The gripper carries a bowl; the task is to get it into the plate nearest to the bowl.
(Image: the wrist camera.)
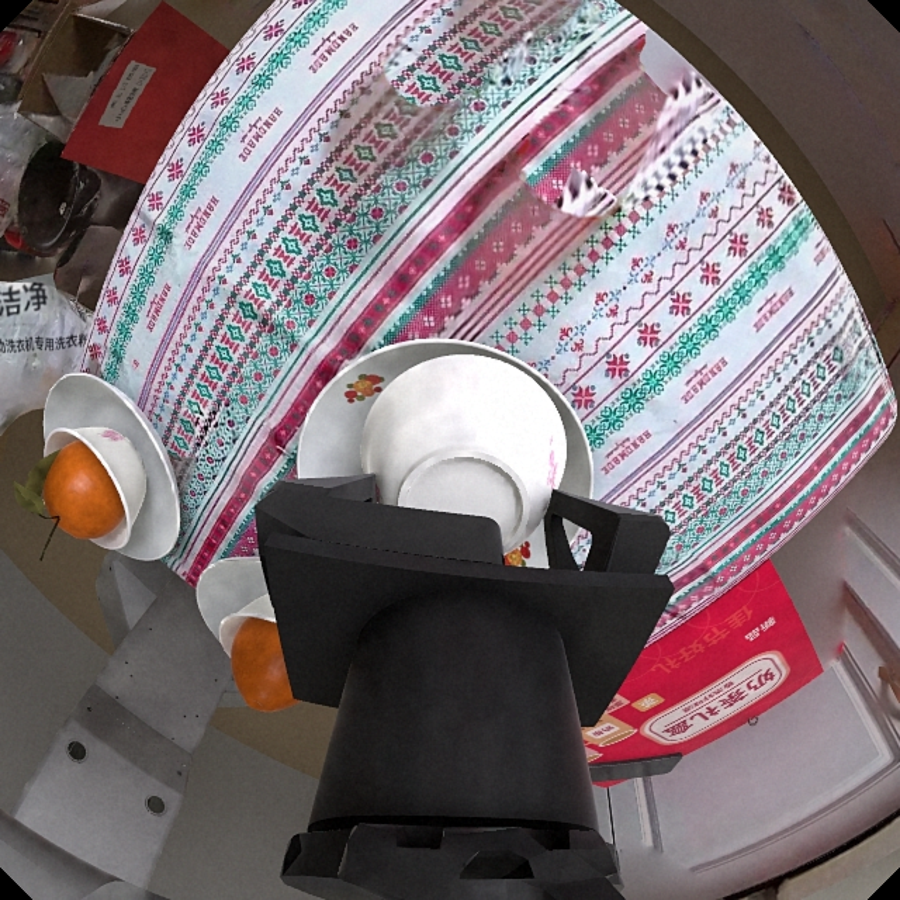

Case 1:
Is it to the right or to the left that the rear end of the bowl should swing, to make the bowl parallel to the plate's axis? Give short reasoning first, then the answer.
Leading end at [463, 457]
50 mm back along its center line: [463, 503]
If it were straight, that would be at [456, 509]
The difference has a component of 5.7 px to the right
At about 2.34 px/mm, that's 5.7 / 2.34 = 2.4 mm
Its rear end leans asin(2.4 / 50) = 3° that way, so its leading end points to the left
Answer: Left
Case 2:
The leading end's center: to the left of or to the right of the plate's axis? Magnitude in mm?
Right, 9.4 mm
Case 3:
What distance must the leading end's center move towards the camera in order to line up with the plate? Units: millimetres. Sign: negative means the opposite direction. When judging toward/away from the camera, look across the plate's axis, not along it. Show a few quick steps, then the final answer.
Leading end at [463, 457], plate at [440, 493]
Gap along the axis ≈ 6.0 mm
Pushed straight in, it lands at [464, 452]
Its miss has a component of 44.5 px nearer to the camera
Scale that way ≈ 1.56 px/mm
Offset = 44.5 / 1.56 = 28.5 mm
Answer: -28.5
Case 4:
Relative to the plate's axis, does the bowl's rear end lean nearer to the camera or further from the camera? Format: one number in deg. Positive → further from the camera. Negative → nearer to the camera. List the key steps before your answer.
If it were straight, the bowl would be seen about 27° from end-on
It's seen about 23° from end-on
Its rear end leans 27 - 23 = 4° nearer to the camera, so its leading end points further from the camera
Answer: -4
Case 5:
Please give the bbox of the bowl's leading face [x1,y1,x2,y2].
[362, 354, 565, 543]
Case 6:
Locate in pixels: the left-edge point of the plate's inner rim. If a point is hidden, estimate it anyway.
[298, 467]
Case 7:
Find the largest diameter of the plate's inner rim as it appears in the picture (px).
291 px
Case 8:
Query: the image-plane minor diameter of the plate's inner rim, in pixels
253 px
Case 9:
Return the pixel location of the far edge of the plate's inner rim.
[423, 597]
